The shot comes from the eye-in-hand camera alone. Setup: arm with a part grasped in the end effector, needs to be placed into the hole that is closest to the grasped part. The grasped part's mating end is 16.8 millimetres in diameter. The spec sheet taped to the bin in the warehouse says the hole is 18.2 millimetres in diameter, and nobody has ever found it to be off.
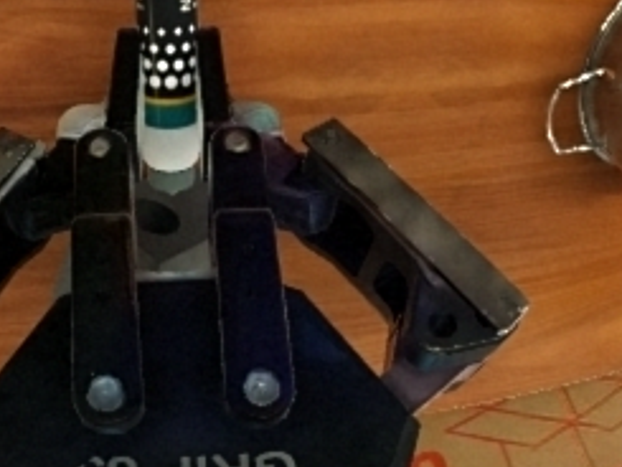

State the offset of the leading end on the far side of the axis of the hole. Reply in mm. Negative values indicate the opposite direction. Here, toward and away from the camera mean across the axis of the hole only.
-11.9
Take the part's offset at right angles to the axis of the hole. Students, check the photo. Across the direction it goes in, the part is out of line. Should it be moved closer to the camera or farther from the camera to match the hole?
Farther
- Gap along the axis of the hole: 17.9 mm
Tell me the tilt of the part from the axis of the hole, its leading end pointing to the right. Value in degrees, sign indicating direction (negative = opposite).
20
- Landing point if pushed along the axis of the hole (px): (153,239)
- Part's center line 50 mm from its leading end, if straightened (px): (232,41)
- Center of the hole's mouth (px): (153,216)
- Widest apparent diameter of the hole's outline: 57 px
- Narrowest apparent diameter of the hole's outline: 32 px
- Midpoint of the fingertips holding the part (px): (168,52)
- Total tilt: 20 degrees
